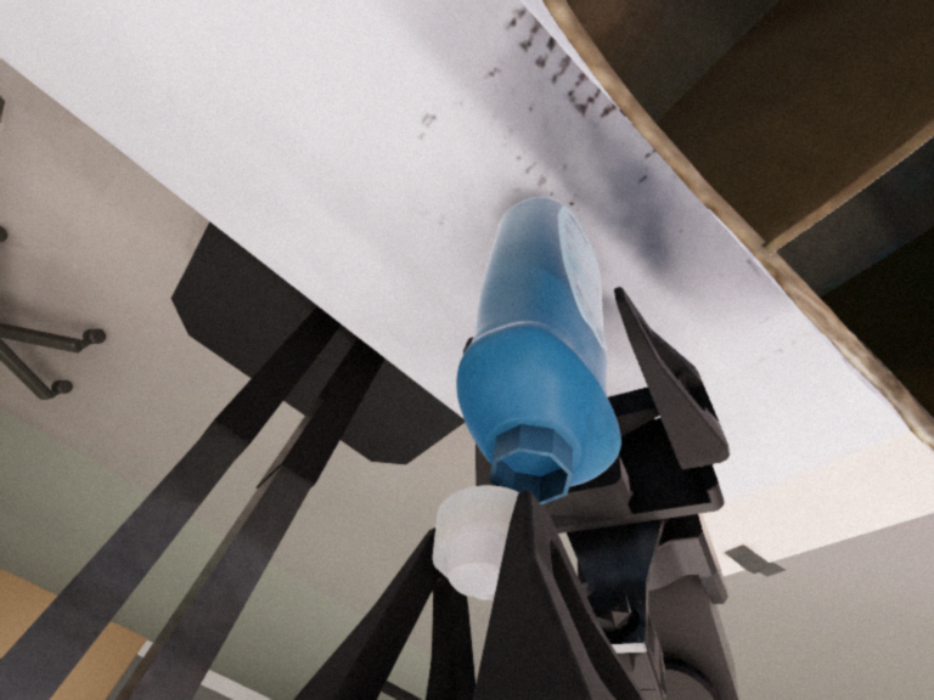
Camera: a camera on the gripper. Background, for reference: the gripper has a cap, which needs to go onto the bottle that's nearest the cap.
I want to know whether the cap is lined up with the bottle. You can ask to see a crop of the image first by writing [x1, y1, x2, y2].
[380, 390, 640, 650]
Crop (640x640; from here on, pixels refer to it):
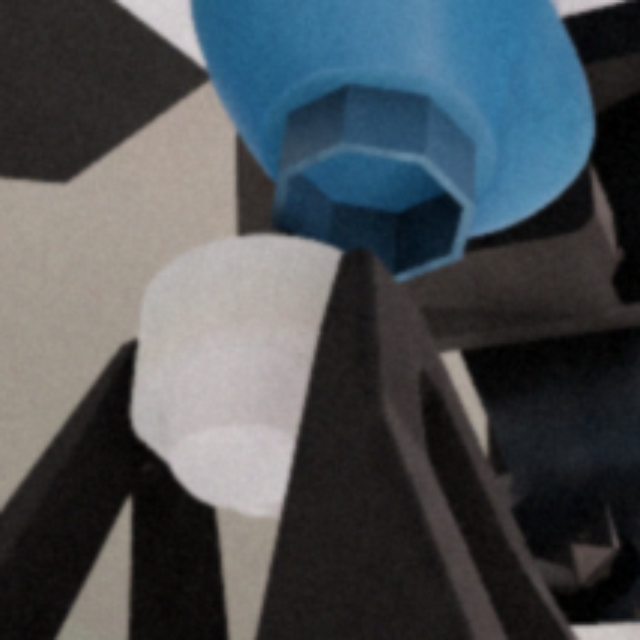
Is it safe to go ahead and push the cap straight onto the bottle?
No. Swing the cap's tail end 9° left, pivoting on its leading end. Move the cap 12 mm right and 12 mm towards the camera. Then guide it straight on.
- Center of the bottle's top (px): (369, 216)
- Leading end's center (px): (264, 315)
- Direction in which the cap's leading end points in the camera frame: [0.01, -0.56, 0.83]
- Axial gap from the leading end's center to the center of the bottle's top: 9 mm
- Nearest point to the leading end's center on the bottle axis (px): (365, 272)
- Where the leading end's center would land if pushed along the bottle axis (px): (273, 260)
